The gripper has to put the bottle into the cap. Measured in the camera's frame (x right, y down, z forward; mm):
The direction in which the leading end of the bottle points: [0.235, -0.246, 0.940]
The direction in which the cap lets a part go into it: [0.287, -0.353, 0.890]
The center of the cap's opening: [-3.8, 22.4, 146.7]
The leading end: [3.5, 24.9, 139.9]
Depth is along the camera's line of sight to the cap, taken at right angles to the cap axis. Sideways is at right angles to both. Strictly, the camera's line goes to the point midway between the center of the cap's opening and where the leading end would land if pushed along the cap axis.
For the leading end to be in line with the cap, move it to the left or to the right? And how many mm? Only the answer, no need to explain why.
8 mm left

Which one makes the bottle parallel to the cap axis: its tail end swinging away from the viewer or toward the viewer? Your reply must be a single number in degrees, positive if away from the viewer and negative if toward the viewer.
7

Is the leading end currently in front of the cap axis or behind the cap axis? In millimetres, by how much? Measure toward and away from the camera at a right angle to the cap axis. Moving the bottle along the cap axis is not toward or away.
4 mm in front
